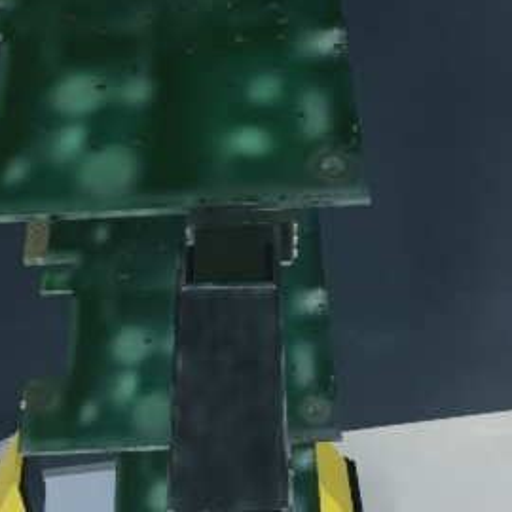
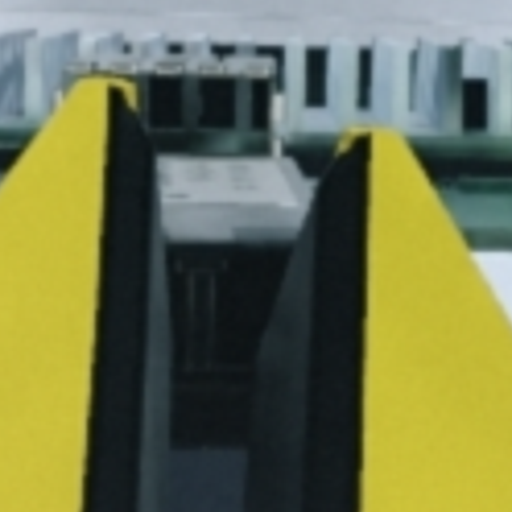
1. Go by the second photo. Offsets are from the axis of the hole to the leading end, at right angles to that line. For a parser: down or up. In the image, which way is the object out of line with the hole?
down
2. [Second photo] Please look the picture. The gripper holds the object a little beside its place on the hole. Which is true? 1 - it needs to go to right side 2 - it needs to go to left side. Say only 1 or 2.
2
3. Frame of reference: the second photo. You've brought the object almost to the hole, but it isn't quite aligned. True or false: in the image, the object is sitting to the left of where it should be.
False
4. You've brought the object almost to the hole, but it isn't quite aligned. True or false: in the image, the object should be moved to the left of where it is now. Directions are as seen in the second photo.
True
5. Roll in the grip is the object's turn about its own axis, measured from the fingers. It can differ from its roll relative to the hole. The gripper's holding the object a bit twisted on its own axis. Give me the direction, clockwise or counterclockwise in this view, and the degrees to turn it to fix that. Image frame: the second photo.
Clockwise, 4.7°
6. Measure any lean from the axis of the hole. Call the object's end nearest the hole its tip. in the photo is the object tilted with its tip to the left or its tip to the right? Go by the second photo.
left
